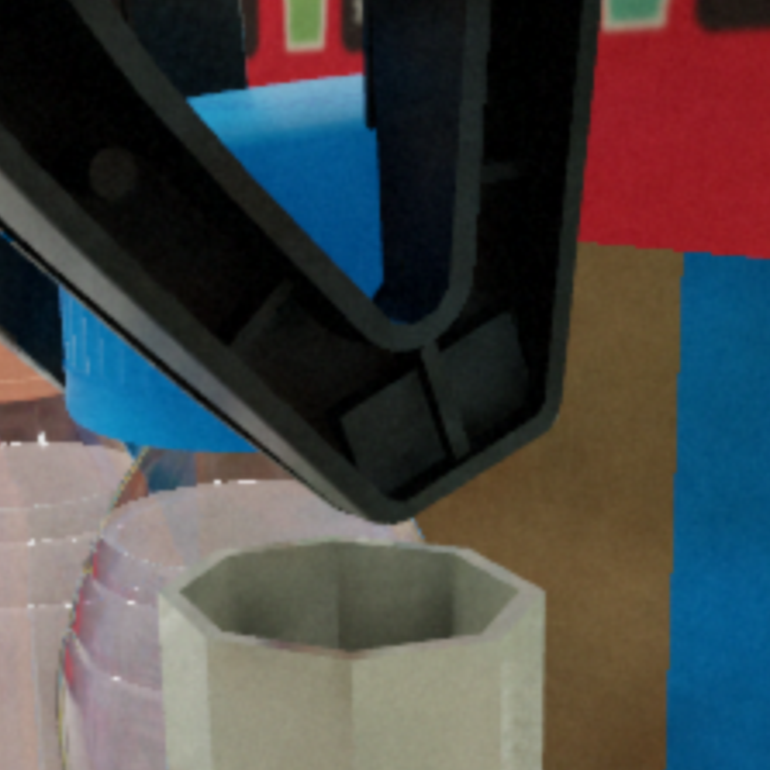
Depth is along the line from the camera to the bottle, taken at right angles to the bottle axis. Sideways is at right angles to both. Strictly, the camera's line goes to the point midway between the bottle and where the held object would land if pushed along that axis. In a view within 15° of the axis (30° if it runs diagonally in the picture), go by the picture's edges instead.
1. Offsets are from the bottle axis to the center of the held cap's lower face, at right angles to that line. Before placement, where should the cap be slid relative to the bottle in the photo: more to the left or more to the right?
It should be slid more to the right.

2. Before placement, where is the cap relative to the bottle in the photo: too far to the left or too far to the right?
It's too far to the left.

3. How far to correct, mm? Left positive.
-3 mm

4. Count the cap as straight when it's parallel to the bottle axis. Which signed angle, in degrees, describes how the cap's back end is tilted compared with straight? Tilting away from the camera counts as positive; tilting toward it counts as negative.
-2°

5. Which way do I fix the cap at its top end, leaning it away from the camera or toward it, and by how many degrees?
Away from the camera, 2°

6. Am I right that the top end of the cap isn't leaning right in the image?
Yes

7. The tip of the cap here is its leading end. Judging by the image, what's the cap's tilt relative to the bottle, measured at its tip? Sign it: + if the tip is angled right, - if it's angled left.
2°
